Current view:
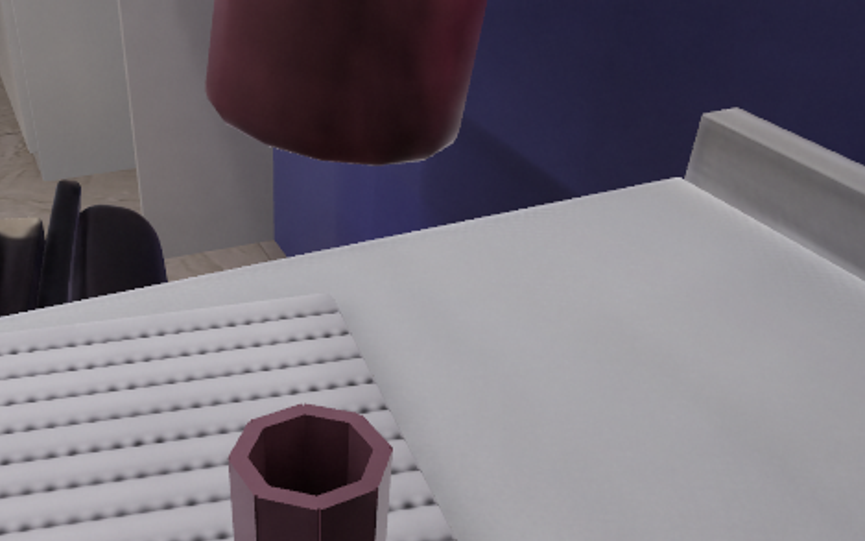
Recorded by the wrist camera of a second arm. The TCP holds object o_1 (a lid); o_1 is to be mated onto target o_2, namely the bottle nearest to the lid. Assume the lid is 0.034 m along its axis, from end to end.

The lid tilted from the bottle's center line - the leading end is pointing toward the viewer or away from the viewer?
Toward
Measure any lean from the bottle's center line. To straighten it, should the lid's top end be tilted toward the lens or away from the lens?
Toward the lens, 2 degrees.
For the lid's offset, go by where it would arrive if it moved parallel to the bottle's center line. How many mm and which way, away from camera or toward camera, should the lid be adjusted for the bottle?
4.8 mm toward the camera.
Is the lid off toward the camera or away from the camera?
away from the camera
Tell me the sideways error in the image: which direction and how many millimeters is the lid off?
Right, 0.9 mm
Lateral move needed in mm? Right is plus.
-0.9 mm
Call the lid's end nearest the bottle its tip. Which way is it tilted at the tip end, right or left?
left
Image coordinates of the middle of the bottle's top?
x=311, y=453
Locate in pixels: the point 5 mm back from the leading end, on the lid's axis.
x=344, y=37
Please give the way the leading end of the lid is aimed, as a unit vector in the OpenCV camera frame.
[-0.14, 0.78, 0.60]
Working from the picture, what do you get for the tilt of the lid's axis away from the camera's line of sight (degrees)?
72
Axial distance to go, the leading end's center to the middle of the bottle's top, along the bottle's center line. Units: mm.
23.5 mm
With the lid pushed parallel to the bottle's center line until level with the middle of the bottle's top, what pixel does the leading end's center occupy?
x=324, y=413
